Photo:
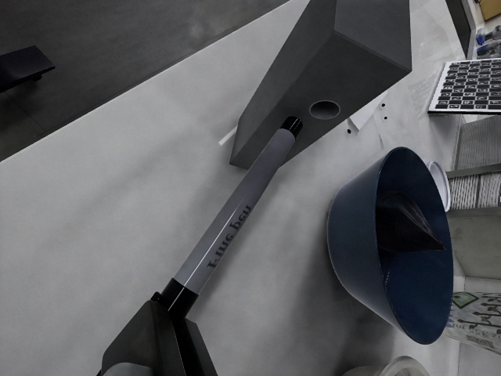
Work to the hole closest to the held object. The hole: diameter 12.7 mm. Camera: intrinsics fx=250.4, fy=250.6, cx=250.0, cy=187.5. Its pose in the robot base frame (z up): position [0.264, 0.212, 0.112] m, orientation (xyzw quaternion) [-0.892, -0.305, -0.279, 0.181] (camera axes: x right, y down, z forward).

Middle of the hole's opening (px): (324, 110)
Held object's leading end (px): (295, 122)
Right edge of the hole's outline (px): (338, 111)
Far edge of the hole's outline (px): (322, 118)
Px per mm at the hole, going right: 2.2
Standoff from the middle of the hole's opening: 4.4 mm
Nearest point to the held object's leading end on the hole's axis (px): (323, 118)
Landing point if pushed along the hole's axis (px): (296, 114)
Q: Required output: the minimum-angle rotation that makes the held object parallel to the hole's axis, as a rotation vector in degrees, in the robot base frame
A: [-9, -4, 20]
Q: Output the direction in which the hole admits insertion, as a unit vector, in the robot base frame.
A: [-0.36, 0.93, 0.00]
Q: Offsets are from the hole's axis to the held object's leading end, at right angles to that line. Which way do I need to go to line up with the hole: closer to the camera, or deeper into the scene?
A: Closer to the camera.
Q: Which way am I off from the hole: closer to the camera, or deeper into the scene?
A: Deeper into the scene.
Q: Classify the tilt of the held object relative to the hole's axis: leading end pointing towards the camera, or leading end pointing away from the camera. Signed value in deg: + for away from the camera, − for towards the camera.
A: +8.1
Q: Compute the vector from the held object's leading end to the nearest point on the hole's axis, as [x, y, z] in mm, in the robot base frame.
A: [5.2, 2.0, 12.5]
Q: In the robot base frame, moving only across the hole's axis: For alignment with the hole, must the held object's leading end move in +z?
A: Yes
